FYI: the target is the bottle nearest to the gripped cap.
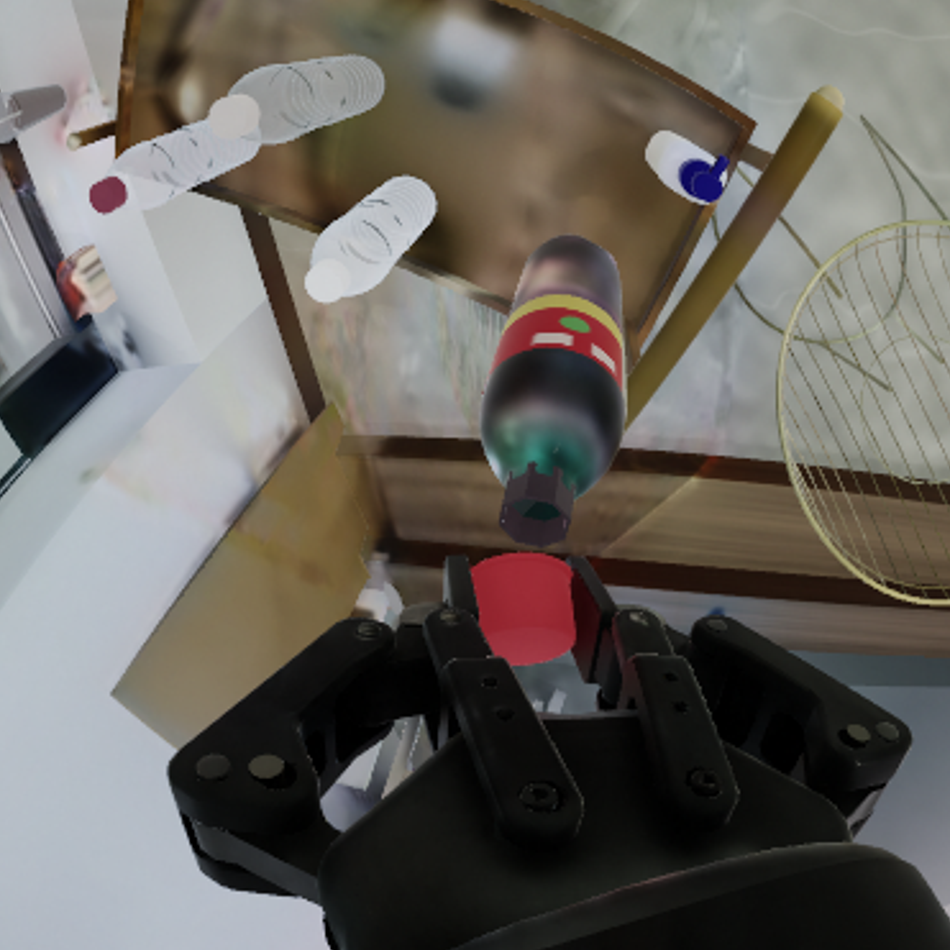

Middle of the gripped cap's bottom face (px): (517, 581)
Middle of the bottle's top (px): (533, 522)
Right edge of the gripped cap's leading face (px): (572, 580)
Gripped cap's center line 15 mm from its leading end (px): (521, 628)
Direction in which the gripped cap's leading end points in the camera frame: [0.03, -0.82, 0.57]
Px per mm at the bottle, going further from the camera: 2.0
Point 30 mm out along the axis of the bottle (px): (521, 592)
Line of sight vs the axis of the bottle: 47 deg
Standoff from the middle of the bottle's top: 33.7 mm
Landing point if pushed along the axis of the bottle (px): (532, 501)
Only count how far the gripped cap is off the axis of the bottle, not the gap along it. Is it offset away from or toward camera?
Toward
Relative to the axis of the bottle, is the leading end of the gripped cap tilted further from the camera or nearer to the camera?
Nearer
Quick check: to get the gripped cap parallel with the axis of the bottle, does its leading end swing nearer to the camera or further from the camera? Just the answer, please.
Further
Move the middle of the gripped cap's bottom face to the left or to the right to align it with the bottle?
Right
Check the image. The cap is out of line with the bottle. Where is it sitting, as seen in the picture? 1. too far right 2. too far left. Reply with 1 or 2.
2
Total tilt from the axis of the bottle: 15 deg
